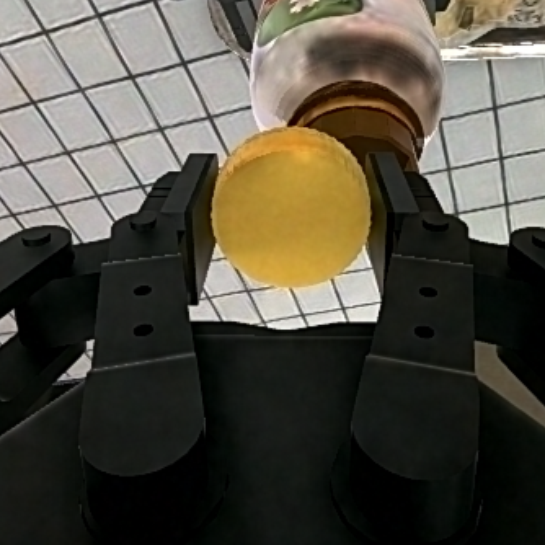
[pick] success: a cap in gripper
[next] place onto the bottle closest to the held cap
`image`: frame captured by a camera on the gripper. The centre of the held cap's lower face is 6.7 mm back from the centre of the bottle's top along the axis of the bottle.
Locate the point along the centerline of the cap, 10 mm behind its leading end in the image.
(290, 215)
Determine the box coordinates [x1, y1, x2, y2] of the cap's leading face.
[214, 125, 367, 263]
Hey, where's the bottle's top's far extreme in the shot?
(356, 225)
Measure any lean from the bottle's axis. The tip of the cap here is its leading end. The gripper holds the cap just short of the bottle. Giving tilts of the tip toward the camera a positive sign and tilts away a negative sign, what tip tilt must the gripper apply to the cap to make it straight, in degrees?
+17°
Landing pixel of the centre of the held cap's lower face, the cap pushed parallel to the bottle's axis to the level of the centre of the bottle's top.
(291, 180)
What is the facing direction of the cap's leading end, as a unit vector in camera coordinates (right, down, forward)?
[0.03, -0.34, 0.94]
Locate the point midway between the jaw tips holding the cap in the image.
(291, 196)
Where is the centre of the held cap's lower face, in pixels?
(291, 197)
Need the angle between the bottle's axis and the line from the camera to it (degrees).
42°
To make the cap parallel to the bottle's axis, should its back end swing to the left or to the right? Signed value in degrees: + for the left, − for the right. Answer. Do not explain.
+1
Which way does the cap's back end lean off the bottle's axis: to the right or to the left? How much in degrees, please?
Right, 1°
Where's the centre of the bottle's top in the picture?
(356, 181)
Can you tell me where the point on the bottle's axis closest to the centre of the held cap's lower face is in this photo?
(358, 198)
